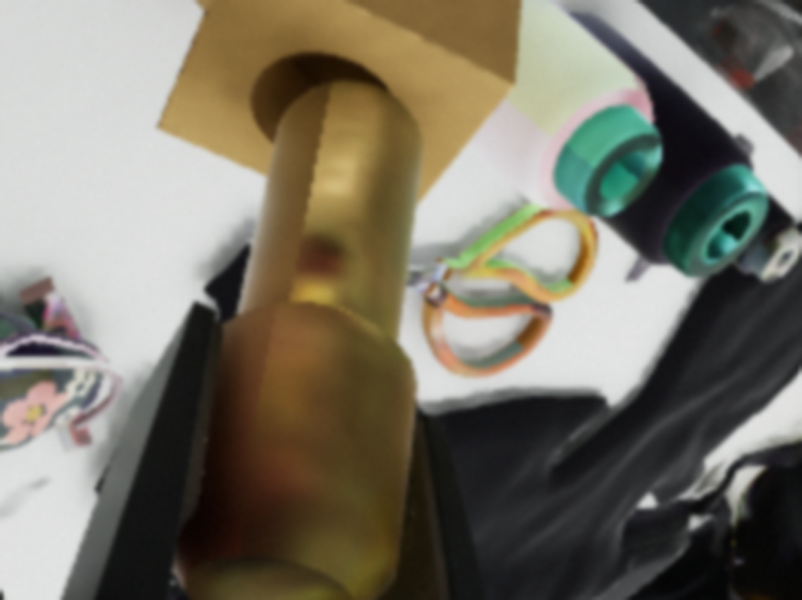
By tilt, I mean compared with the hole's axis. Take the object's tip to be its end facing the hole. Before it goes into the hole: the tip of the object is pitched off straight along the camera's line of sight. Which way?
Away from the lens

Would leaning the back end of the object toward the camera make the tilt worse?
Yes

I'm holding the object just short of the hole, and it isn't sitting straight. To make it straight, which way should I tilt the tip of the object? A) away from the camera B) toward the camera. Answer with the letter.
B

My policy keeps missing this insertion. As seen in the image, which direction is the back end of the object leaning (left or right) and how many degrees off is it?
Right, 3 degrees

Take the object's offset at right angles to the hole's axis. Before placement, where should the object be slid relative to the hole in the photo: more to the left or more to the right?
It should be slid more to the left.

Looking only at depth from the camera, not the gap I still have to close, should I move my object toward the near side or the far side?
Toward the near side.

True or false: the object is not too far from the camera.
False
